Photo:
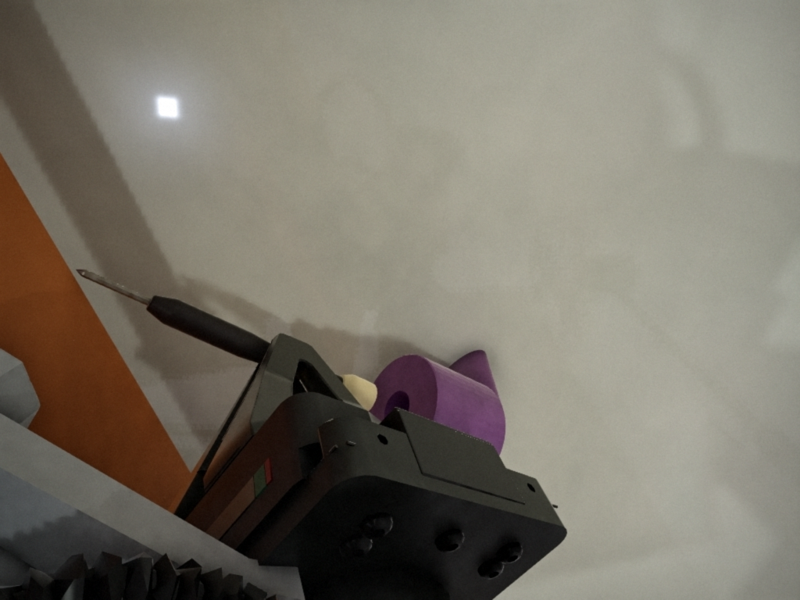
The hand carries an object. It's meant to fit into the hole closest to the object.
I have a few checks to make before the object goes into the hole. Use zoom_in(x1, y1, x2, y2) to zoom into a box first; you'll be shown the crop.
zoom_in(340, 370, 440, 470)
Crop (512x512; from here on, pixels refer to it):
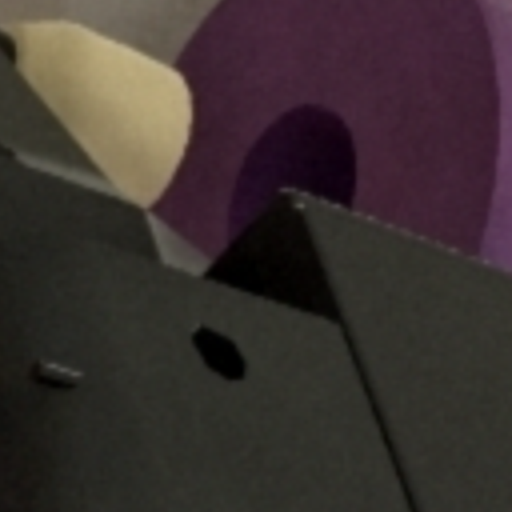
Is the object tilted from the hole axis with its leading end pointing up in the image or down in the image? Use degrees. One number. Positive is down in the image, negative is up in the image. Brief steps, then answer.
Leading end at [151, 150]
10 mm back along its center line: [49, 105]
If it were straight, that would be at [50, 112]
The difference has a component of 6.9 px up in the image
At about 13.3 px/mm, that's 6.9 / 13.3 = 0.5 mm
Its tail end leans asin(0.5 / 10) = 3° that way, so its leading end points down in the image
Final answer: 3
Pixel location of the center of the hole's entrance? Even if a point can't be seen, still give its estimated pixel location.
[290, 198]
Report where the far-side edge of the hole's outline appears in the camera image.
[236, 177]
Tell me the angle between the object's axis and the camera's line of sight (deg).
59
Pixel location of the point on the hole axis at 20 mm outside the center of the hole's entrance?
[98, 126]
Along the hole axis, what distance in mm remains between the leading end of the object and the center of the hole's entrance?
14.6 mm
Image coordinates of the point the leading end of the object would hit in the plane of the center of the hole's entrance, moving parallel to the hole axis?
[290, 201]
